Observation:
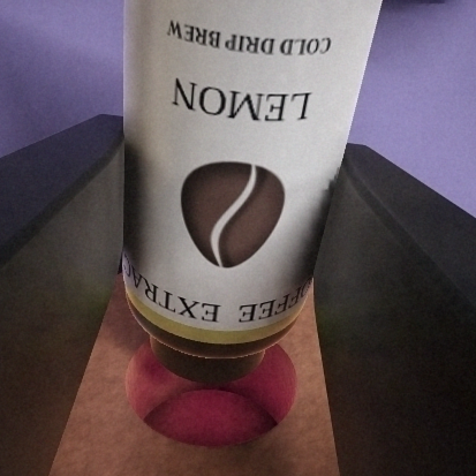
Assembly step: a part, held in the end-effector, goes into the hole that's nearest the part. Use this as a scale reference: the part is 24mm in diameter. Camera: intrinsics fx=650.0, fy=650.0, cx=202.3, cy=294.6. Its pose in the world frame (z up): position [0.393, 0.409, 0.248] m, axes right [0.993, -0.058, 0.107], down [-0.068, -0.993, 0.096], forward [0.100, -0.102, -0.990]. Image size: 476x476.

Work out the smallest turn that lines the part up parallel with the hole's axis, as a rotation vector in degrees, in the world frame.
[-2, -2, 3]
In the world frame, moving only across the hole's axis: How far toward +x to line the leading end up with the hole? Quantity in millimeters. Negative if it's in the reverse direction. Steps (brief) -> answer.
Move to the right ≈ 0.6 mm, along [0.99, -0.08, 0.12]
Move away from the viewer ≈ 0.0 mm, along [0.15, 0.54, -0.83]
x: 0.6 × 0.99 + 0.0 × 0.15 = 0.6 mm
Answer: 0.6
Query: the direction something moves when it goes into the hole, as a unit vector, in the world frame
[0.00, -0.83, -0.55]
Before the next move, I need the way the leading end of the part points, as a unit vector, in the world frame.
[-0.07, -0.82, -0.57]
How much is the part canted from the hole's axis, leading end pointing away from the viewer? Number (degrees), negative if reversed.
1
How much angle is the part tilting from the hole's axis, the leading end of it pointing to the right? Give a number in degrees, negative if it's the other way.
-4
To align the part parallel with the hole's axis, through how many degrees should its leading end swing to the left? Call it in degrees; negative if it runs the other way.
-4
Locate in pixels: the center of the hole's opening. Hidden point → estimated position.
(211, 376)
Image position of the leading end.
(208, 340)
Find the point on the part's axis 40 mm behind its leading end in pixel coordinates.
(244, 53)
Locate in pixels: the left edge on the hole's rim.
(125, 374)
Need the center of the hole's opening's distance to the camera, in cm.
9.6 cm
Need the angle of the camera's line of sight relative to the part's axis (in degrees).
46 degrees
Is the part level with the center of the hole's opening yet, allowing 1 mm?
no
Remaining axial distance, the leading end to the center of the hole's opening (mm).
7.2 mm
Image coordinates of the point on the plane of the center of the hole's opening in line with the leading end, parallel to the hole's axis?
(207, 376)
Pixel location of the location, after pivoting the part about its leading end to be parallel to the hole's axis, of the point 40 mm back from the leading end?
(214, 48)
